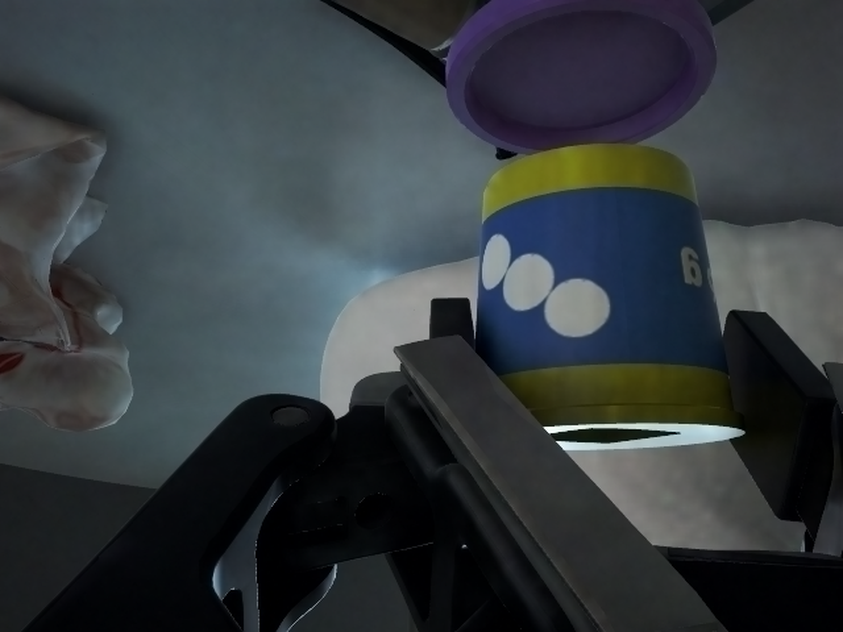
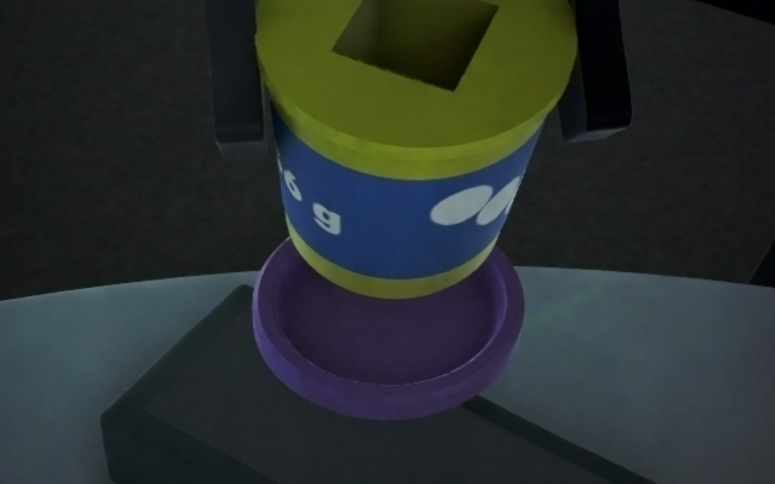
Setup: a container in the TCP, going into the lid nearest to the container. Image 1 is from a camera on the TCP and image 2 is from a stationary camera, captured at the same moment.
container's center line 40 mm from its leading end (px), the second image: (409, 51)
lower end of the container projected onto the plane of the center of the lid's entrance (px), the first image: (578, 90)
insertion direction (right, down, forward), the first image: [0.00, -0.93, 0.38]
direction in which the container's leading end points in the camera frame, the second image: [-0.06, 0.60, 0.80]
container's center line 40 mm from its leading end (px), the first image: (597, 398)
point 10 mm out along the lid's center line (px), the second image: (390, 256)
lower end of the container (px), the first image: (585, 183)
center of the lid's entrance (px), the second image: (388, 293)
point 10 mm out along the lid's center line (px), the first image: (581, 131)
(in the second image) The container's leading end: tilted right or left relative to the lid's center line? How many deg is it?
left, 2 degrees
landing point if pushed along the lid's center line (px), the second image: (390, 296)
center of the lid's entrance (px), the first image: (578, 88)
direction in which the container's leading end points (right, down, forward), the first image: [-0.01, -0.97, 0.23]
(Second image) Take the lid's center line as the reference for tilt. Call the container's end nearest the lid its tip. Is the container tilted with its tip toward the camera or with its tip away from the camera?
It's tilted 9° with its tip away from the camera.
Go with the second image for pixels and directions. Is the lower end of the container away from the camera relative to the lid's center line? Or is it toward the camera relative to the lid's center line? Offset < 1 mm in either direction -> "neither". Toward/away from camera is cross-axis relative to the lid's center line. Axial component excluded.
neither
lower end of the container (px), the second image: (393, 214)
